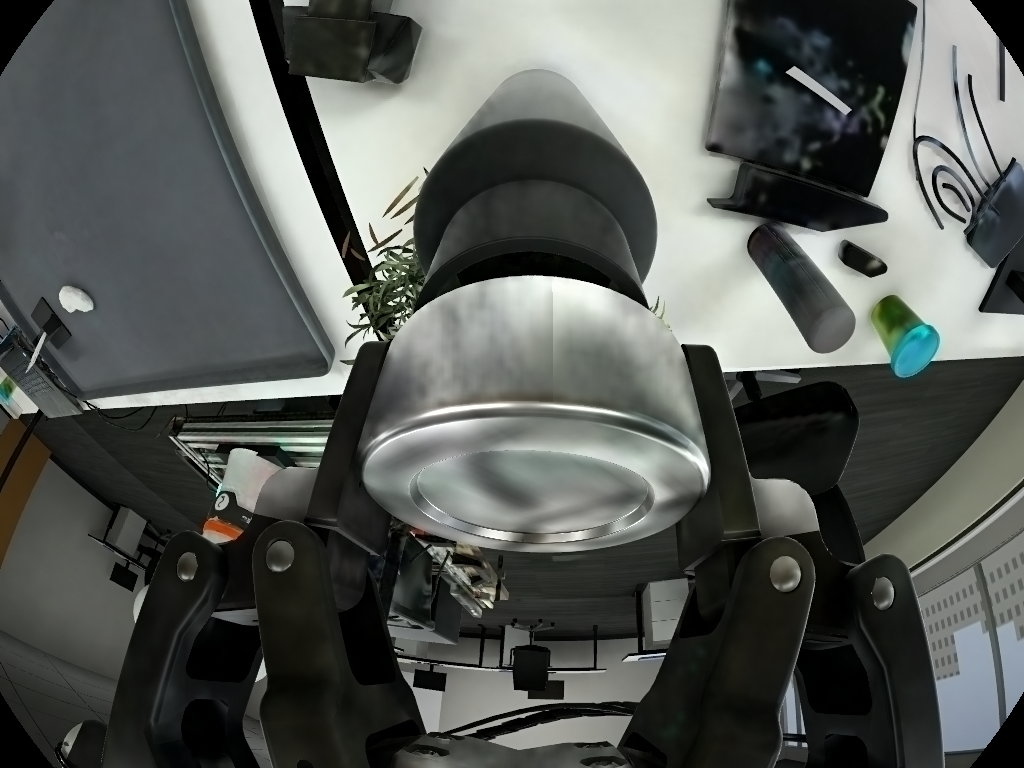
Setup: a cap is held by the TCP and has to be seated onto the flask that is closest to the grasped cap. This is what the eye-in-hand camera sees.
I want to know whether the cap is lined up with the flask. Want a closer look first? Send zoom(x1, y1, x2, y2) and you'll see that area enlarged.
zoom(310, 160, 710, 560)
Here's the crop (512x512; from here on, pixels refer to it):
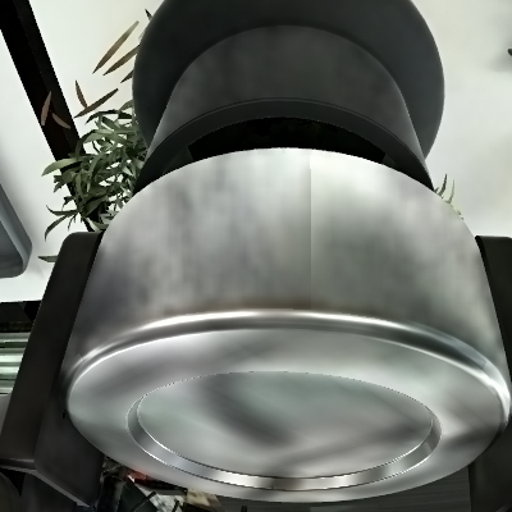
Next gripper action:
Swing the cap's back end 4.2 degrees nearer to the camera, pivoting on its leading end. Shift the cap 1.2 mm to the left and 3.1 mm nearer to the camera. Then guide it straight on.
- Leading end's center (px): (289, 302)
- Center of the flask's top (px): (283, 239)
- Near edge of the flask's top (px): (286, 96)
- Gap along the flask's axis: 10.5 mm
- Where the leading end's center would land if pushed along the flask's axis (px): (290, 253)
